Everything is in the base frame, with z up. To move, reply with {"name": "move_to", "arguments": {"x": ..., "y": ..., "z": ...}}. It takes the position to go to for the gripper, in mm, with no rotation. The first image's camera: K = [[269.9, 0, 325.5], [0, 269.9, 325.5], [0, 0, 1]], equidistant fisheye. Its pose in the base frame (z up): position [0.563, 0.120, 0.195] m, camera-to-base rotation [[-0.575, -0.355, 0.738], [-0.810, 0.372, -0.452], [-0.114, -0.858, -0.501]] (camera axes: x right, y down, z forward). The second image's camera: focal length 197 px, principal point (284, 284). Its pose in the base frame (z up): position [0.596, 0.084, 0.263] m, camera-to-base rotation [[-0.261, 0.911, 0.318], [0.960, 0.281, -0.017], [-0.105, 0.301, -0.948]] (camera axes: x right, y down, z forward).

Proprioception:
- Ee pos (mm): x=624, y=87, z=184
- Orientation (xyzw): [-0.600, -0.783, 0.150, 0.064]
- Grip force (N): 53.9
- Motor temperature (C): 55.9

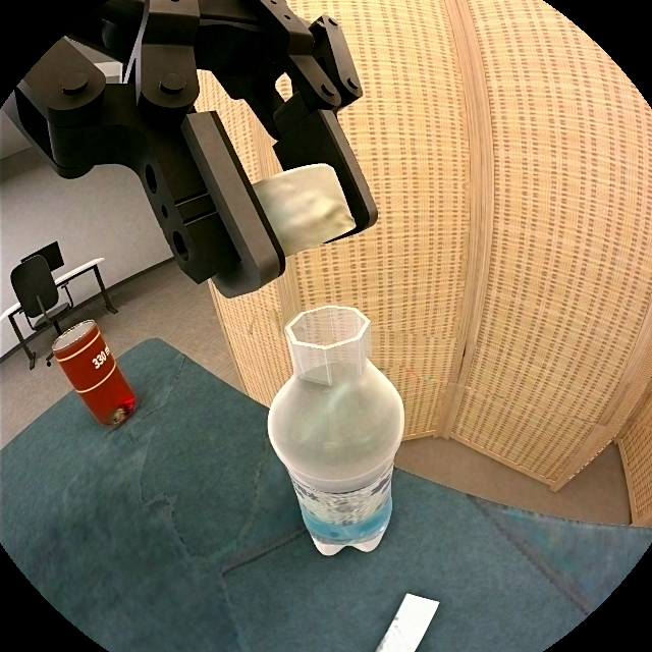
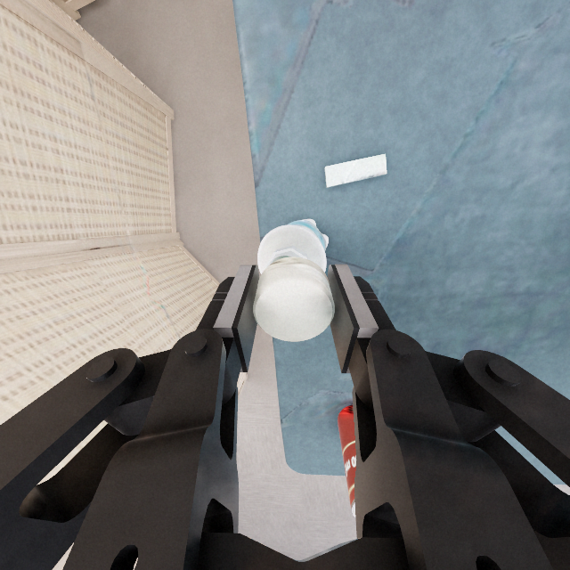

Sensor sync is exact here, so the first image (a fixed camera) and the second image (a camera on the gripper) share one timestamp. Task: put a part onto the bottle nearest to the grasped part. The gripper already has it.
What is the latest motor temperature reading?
55.9 C

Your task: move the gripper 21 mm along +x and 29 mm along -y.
{"name": "move_to", "arguments": {"x": 645, "y": 58, "z": 184}}

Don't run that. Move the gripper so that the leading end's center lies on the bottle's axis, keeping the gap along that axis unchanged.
{"name": "move_to", "arguments": {"x": 623, "y": 82, "z": 184}}
